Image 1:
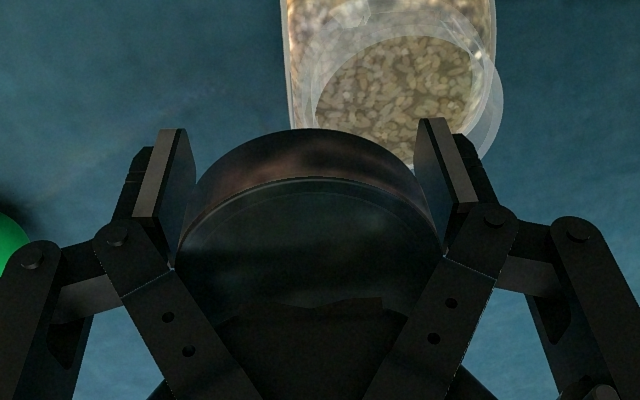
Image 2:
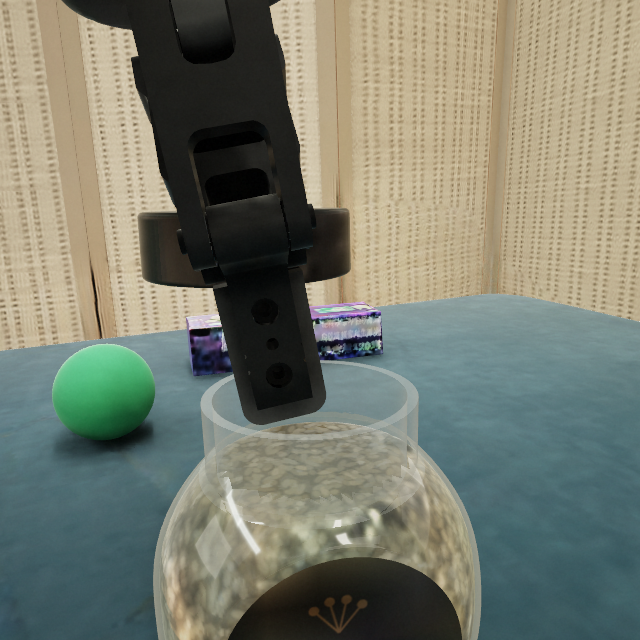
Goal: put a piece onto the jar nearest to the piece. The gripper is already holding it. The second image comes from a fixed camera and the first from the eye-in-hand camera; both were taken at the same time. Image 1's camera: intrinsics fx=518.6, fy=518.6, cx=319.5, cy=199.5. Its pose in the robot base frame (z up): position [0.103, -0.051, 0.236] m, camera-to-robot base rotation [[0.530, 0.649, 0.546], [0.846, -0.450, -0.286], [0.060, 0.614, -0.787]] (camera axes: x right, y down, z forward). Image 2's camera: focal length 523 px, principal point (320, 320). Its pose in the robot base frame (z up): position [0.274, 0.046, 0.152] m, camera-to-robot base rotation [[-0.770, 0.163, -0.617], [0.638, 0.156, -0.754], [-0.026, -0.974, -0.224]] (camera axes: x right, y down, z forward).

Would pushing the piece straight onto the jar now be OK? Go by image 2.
Not yet. Move the piece 16.6 mm right and 30.0 mm to the near side. Then push it straight on.

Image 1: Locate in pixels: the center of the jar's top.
(403, 123)

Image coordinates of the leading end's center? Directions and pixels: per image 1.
(307, 232)

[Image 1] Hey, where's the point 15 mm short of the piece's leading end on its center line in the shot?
(310, 271)

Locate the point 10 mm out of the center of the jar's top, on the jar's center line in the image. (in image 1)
(410, 140)

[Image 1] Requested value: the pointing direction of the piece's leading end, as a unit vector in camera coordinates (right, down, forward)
[-0.06, -0.61, 0.79]

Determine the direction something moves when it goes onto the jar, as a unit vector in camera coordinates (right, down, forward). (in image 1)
[-0.06, -0.61, 0.79]

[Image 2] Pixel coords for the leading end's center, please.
(249, 272)

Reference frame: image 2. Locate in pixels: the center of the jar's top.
(310, 392)

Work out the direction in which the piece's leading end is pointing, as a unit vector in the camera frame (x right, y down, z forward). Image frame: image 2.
[0.02, 0.98, 0.22]

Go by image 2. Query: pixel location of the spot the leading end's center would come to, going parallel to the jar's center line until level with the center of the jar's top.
(254, 363)

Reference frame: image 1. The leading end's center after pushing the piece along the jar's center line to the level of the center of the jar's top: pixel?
(303, 168)
